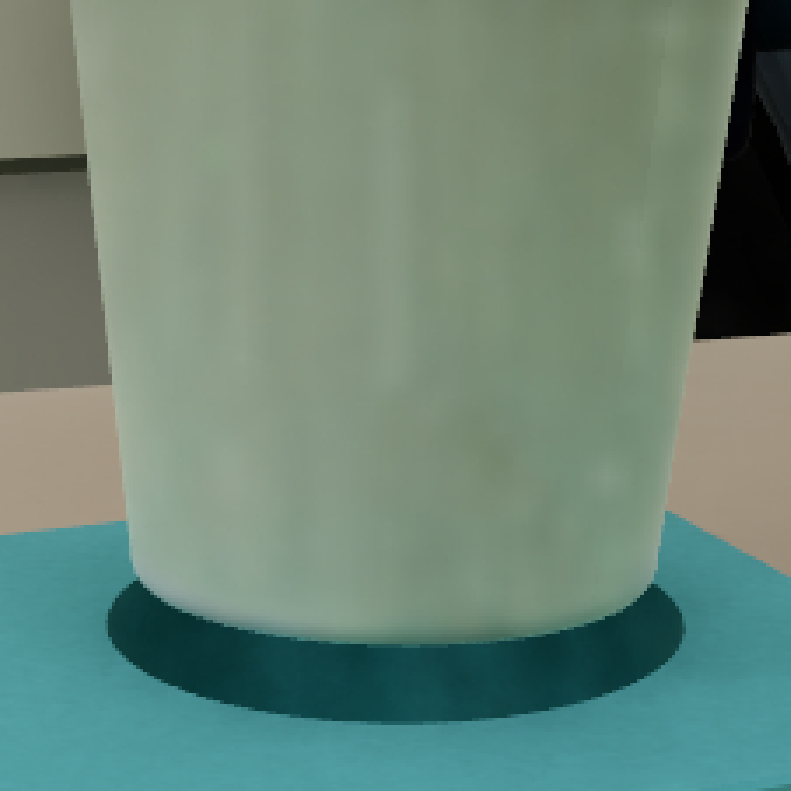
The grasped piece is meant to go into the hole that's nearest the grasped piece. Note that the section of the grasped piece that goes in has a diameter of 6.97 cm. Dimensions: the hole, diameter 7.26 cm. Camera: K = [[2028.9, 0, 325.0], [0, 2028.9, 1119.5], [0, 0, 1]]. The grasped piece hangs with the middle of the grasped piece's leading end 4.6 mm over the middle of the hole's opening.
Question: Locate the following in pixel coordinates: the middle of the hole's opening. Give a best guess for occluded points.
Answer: (394, 613)
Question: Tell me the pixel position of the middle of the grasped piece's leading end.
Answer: (392, 576)
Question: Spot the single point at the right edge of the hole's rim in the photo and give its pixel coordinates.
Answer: (683, 616)
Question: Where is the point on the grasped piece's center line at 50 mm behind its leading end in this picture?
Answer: (403, 134)
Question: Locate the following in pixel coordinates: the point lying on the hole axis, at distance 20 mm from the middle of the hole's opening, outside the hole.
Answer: (397, 453)
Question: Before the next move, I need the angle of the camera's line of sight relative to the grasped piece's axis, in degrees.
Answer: 75.5 degrees
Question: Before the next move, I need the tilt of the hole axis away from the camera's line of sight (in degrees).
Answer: 71.0 degrees
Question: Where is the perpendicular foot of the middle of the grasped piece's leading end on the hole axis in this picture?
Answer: (395, 578)
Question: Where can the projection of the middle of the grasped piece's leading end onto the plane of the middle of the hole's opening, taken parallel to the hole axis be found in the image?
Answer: (392, 612)
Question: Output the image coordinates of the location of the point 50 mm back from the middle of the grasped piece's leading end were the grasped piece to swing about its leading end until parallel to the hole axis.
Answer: (400, 137)
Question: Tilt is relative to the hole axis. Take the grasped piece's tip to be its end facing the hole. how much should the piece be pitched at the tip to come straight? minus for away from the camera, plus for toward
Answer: -3.6°
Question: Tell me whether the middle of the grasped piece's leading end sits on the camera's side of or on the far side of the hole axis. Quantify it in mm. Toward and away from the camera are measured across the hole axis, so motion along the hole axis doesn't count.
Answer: far side, 0.6 mm
